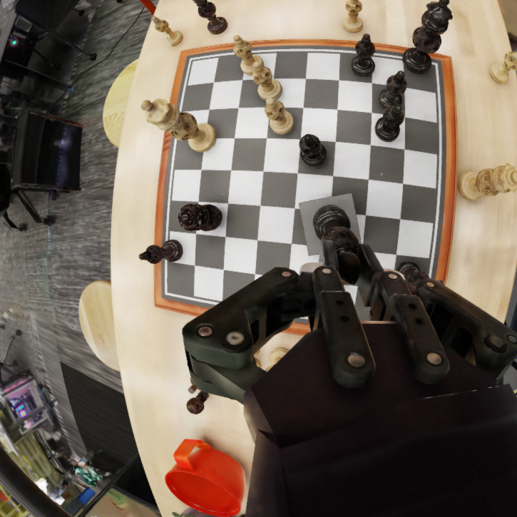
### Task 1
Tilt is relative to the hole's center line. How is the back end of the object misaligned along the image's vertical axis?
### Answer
Tilted down
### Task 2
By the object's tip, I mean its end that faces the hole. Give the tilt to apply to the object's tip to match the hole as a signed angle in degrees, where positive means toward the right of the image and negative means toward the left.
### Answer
+8°
